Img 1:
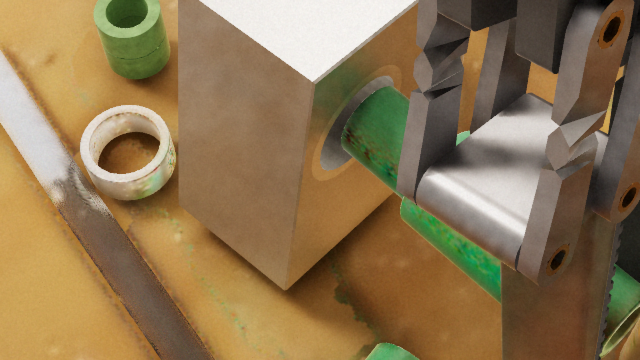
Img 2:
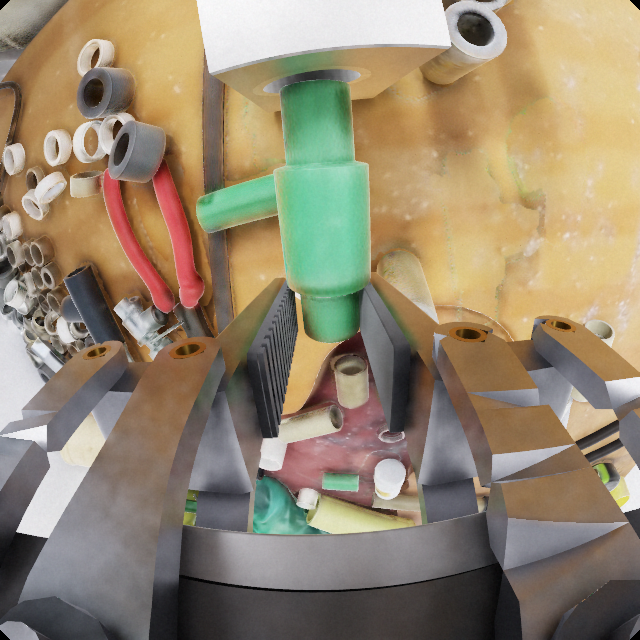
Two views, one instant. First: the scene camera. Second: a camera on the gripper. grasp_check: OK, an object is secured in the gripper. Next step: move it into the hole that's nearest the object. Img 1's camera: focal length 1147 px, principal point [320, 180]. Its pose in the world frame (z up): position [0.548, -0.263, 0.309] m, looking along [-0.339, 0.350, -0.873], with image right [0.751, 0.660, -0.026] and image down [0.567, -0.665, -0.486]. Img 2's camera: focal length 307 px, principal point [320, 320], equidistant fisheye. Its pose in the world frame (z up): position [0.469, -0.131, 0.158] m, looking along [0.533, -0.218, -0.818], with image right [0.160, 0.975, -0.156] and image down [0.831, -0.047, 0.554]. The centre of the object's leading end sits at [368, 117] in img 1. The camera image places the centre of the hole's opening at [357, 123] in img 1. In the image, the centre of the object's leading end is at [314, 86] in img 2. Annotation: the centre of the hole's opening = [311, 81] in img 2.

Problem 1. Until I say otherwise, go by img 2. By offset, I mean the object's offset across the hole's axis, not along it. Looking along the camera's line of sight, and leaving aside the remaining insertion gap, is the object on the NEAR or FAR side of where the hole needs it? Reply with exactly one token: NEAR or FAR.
NEAR

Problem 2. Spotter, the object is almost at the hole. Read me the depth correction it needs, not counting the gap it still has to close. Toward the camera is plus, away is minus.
-4.3 mm

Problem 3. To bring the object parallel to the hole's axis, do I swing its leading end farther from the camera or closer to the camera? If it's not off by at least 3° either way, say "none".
none

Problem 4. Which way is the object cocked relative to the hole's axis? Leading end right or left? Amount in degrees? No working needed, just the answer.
right, 5°

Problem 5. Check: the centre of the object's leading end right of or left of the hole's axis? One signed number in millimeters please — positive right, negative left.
0.5
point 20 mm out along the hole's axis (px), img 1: [419, 168]
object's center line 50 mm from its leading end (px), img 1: [520, 242]
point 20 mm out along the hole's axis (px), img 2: [322, 142]
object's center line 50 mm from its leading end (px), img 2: [326, 247]
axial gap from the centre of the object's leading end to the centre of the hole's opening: 2.6 mm
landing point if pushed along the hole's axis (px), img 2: [313, 78]
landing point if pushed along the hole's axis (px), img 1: [360, 112]

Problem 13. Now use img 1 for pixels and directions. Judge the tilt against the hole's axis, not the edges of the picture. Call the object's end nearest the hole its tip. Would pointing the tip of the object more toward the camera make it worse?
No

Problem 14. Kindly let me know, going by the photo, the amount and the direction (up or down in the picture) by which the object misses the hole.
Up, 2.8 mm
